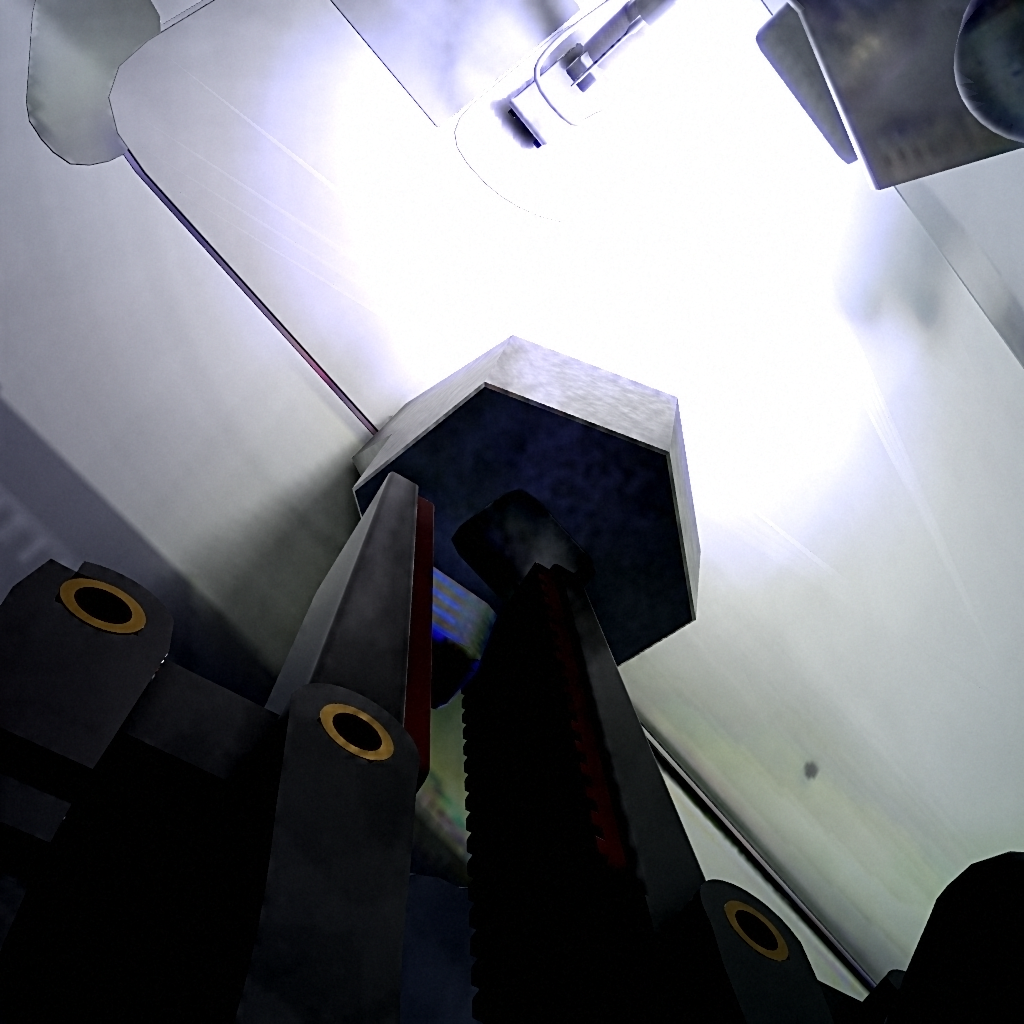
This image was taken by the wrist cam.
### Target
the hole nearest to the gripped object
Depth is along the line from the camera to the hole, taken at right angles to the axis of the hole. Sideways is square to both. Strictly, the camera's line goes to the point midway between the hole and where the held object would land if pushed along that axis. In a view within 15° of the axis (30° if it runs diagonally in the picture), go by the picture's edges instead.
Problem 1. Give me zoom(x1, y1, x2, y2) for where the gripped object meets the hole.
zoom(270, 380, 720, 830)
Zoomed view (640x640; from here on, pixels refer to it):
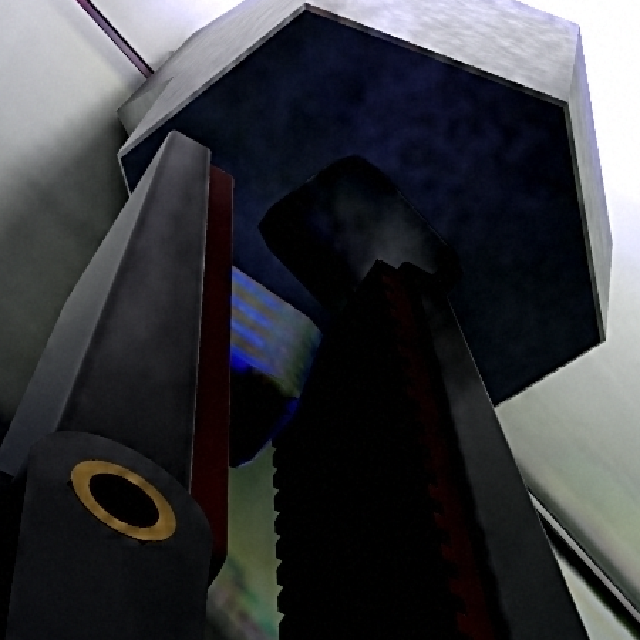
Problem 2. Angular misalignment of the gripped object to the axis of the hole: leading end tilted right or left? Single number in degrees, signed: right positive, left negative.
+0.3
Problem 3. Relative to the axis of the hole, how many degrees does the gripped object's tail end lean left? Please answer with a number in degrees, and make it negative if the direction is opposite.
+0.3
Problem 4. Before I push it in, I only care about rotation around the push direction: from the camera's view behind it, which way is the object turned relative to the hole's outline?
Counterclockwise
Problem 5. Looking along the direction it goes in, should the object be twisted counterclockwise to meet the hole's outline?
No.
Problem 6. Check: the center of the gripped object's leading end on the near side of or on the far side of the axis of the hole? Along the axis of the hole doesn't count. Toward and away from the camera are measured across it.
Far side
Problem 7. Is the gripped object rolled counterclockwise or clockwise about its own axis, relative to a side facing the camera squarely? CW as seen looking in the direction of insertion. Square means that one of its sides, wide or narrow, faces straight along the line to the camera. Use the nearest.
Clockwise
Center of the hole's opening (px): x=359, y=250
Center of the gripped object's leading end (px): x=236, y=323
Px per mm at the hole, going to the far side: 7.4
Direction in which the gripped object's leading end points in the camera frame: [0.20, -0.46, 0.86]
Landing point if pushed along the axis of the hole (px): x=274, y=243
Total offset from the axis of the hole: 10.2 mm
